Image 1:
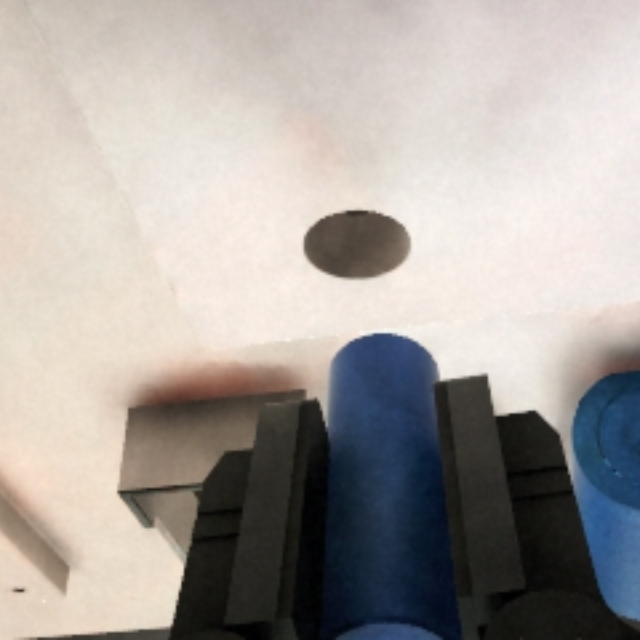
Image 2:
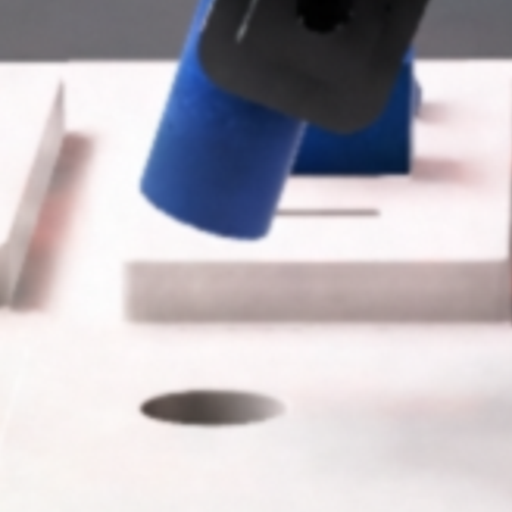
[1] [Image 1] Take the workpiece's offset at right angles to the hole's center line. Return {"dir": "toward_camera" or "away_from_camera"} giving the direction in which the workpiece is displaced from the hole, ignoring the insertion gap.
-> {"dir": "away_from_camera"}
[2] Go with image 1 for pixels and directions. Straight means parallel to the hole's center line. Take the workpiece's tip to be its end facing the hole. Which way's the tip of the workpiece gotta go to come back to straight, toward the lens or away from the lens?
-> Toward
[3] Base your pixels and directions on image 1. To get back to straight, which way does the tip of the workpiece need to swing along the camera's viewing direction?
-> Toward the camera
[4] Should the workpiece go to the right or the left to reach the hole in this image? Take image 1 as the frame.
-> The left
